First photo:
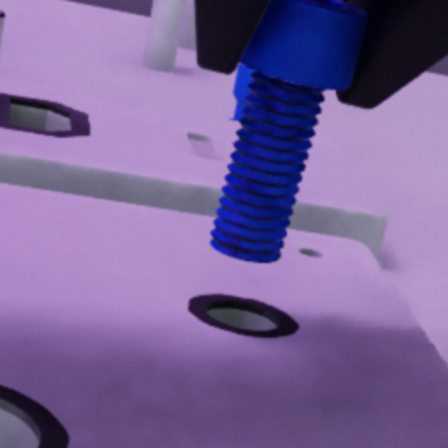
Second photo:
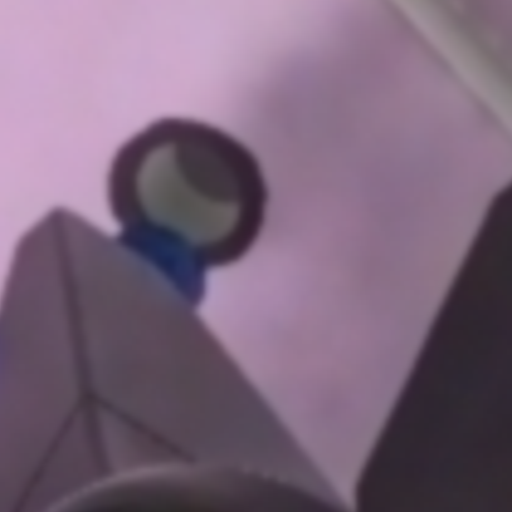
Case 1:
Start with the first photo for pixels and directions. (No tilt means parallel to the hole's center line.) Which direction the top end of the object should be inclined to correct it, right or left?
It should be inclined to the left.

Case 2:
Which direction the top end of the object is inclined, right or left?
It is inclined to the right.

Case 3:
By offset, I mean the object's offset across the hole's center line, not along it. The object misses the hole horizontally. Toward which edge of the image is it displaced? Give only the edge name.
left

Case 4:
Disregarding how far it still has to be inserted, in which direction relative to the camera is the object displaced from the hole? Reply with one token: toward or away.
toward

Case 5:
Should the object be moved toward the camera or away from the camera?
away from the camera
